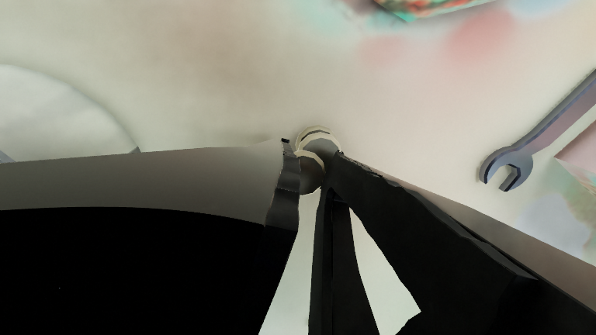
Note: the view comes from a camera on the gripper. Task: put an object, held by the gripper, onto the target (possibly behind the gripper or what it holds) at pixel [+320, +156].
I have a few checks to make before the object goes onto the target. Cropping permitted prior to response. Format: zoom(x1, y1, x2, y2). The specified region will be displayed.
zoom(250, 110, 370, 230)
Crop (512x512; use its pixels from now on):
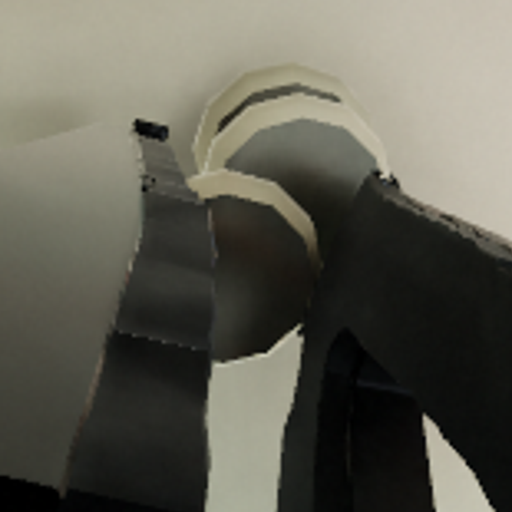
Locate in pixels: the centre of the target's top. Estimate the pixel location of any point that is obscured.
(299, 199)
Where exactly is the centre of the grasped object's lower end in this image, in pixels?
(221, 261)
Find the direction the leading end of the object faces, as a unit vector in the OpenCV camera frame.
[-0.04, -0.33, 0.94]
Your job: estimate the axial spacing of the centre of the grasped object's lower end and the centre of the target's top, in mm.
2 mm
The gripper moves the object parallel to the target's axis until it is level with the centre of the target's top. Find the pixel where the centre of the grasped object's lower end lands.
(218, 249)
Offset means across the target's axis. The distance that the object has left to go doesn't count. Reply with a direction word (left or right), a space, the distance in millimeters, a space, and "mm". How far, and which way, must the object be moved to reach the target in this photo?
right 8 mm
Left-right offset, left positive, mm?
8 mm
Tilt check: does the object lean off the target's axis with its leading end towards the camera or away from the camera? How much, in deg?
away, 5°
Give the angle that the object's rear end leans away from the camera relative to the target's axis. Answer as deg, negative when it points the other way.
-5
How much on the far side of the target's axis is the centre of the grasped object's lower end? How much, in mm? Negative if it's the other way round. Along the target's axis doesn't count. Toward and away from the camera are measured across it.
2
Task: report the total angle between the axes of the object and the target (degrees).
5°
